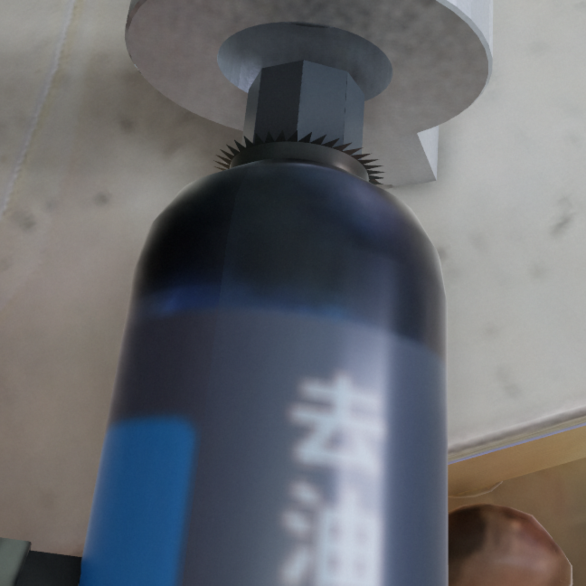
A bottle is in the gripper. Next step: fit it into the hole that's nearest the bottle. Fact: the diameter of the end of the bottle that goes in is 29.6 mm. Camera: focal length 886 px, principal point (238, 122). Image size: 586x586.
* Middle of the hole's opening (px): (303, 68)
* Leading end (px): (306, 92)
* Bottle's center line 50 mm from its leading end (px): (280, 371)
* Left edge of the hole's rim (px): (216, 59)
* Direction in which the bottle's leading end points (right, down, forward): [0.11, -0.87, 0.48]
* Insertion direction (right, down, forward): [0.13, -0.90, 0.42]
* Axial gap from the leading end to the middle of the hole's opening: 4.8 mm

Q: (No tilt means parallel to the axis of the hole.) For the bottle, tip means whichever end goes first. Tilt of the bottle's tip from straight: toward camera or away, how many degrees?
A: Away, 4°

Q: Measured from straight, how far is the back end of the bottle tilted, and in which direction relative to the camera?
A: 4°, toward the camera

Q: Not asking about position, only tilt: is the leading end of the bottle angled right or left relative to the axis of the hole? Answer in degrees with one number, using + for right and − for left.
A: -1

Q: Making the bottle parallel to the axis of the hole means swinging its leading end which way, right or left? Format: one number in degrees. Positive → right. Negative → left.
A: 1
